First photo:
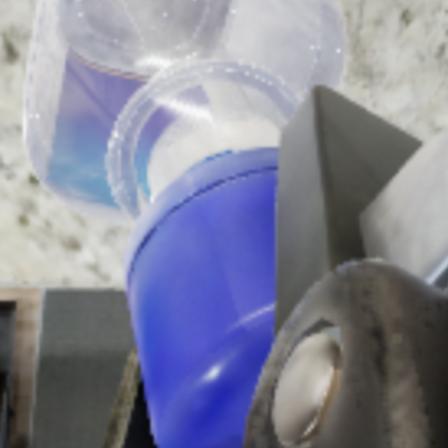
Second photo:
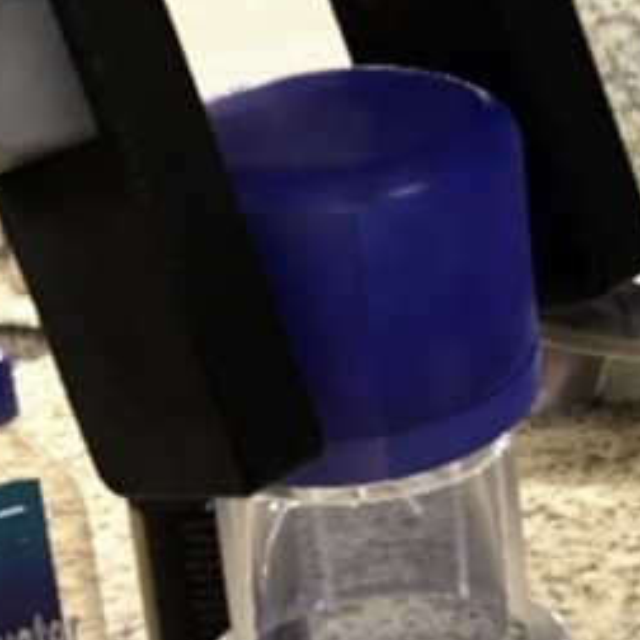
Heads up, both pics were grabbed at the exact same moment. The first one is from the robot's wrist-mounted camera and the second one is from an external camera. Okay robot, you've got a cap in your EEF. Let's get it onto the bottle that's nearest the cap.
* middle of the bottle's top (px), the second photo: (363, 451)
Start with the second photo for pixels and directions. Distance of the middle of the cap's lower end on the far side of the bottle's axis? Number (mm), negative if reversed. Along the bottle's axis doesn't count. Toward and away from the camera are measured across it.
0
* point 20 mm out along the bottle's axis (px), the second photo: (336, 215)
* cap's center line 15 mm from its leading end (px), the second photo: (333, 221)
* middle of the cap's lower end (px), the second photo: (354, 390)
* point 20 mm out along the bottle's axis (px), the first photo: (281, 324)
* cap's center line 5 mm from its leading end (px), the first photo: (261, 278)
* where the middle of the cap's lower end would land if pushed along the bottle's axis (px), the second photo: (361, 453)
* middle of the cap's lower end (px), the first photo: (250, 249)
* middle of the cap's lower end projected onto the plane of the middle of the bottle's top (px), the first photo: (241, 226)
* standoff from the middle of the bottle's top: 5 mm
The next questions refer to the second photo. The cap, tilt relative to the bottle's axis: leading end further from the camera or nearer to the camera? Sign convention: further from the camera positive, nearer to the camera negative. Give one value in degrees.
+10
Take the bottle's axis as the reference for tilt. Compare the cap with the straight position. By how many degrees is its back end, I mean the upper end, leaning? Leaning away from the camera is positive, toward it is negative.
-10°
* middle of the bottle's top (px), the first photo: (241, 224)
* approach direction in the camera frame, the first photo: [-0.24, -0.44, 0.87]
